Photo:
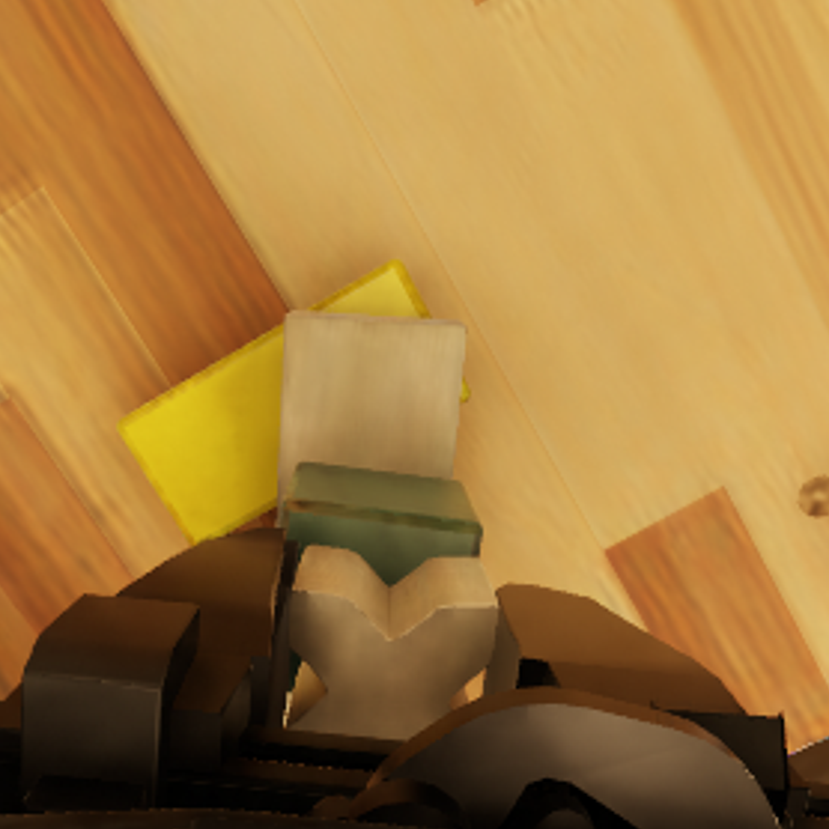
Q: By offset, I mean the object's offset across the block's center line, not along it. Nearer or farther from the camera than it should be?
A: farther
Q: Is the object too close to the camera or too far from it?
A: Too far
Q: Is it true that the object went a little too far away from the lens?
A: Yes
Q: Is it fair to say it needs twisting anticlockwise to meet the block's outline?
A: No
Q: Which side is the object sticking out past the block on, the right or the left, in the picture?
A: right
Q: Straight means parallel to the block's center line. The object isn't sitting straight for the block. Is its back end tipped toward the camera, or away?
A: Toward
